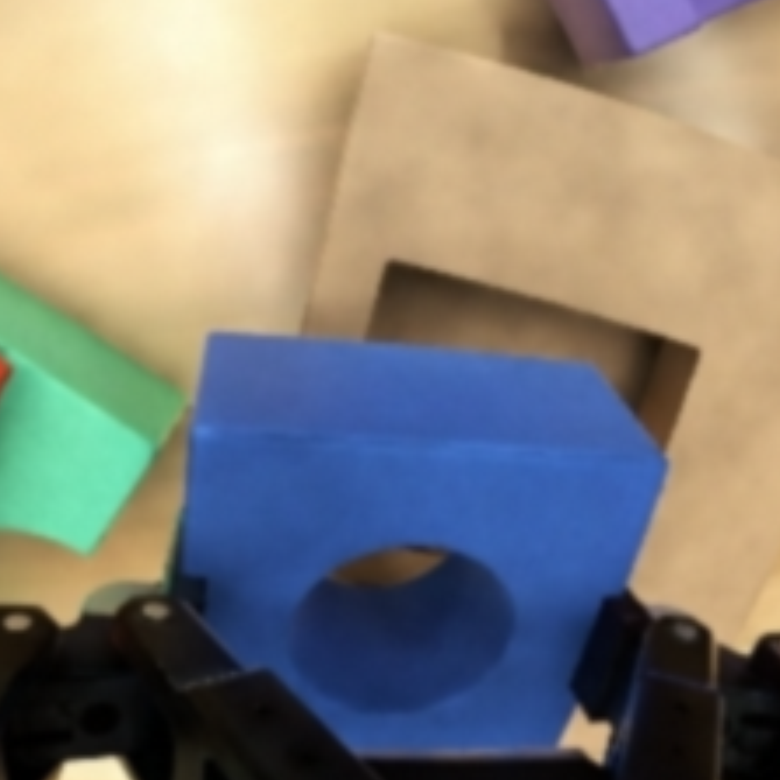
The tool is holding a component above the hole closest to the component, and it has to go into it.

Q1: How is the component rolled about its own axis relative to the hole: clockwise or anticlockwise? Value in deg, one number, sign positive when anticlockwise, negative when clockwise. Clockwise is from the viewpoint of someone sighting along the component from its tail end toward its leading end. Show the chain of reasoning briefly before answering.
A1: Across its leading end, its midline runs from (195, 502) to (551, 522)
Matched to the hole, that would run from (197, 481) to (544, 541)
So it's rolled about 8° anticlockwise
Answer: 8
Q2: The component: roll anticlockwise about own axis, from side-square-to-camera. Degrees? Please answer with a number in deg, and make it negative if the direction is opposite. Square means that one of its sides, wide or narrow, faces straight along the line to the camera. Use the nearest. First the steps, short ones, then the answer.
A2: Across its leading end, its midline runs from (195, 502) to (551, 522)
Square to the camera, that would run from (202, 550) to (557, 474)
So it's rolled about 18° clockwise
Answer: -18
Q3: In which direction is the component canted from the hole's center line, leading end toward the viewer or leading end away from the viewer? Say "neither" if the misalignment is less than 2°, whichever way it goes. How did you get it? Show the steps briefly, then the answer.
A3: Leading end at (379, 514)
30 mm back along its center line: (399, 609)
If it were straight, that would be at (384, 589)
The difference has a component of 24.3 px away from the viewer
At about 4.85 px/mm, that's 24.3 / 4.85 = 5.0 mm
Its tail end leans asin(5.0 / 30) = 10° that way, so its leading end points toward the viewer
Answer: Toward
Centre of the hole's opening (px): (501, 462)
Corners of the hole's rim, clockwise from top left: (384, 256), (703, 347), (589, 631), (299, 567)
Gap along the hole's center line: 22.5 mm
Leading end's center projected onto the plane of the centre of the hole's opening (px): (377, 471)
